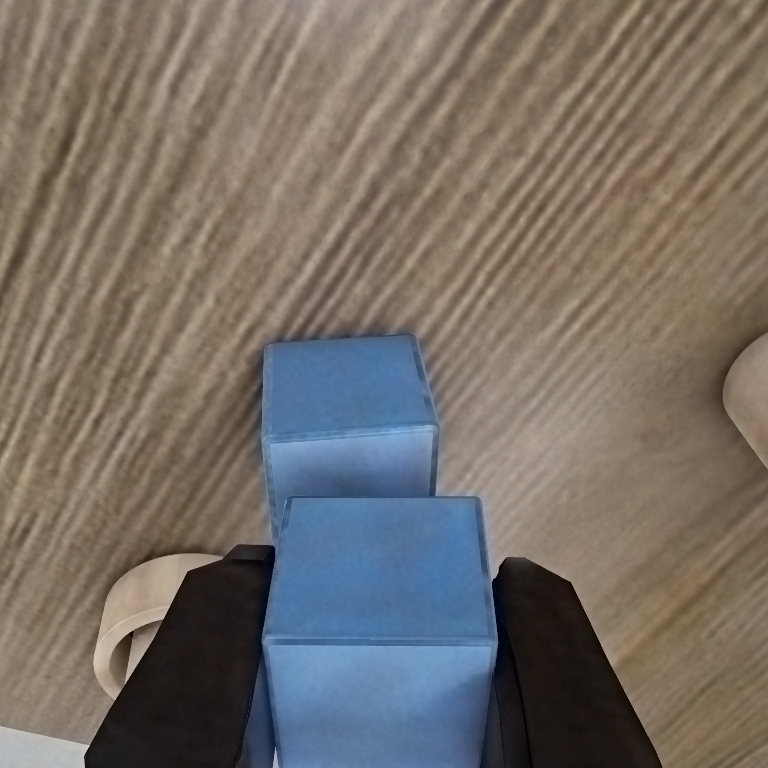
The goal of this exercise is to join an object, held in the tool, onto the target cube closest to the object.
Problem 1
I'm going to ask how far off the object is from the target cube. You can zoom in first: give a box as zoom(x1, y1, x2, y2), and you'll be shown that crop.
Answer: zoom(140, 308, 600, 768)
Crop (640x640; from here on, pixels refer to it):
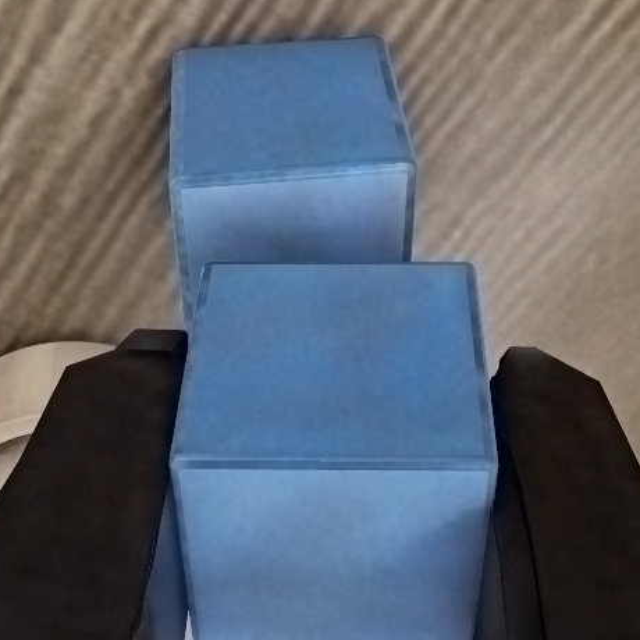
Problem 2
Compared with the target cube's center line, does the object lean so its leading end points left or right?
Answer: right
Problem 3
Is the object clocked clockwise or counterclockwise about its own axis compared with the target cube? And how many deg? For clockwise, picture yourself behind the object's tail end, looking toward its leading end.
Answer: 0°
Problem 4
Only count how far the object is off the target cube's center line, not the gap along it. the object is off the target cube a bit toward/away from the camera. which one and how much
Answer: away, 2.1 mm
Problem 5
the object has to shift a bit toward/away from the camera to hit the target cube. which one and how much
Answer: toward, 2.1 mm
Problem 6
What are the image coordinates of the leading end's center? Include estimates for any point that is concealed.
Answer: (339, 355)
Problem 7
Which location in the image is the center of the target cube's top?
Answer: (297, 269)
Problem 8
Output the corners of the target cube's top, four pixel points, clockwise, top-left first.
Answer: (166, 179), (419, 163), (410, 348), (187, 365)
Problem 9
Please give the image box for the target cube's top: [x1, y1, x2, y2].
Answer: [166, 163, 419, 365]
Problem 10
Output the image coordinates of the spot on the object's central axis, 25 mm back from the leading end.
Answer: (334, 547)
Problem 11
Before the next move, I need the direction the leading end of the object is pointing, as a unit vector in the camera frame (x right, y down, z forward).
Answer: [0.02, -0.57, 0.82]
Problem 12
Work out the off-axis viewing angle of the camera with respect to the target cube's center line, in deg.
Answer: 43°
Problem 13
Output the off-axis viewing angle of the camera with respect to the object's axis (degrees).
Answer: 47°
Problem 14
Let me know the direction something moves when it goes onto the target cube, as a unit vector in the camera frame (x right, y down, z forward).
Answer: [-0.10, -0.57, 0.81]
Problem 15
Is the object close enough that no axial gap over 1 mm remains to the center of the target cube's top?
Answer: no
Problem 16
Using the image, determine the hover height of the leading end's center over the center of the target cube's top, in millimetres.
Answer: 12.7 mm
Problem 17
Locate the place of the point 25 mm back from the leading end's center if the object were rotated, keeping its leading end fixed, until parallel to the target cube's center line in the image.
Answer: (365, 548)
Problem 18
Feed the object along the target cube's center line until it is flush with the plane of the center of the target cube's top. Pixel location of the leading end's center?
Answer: (328, 278)
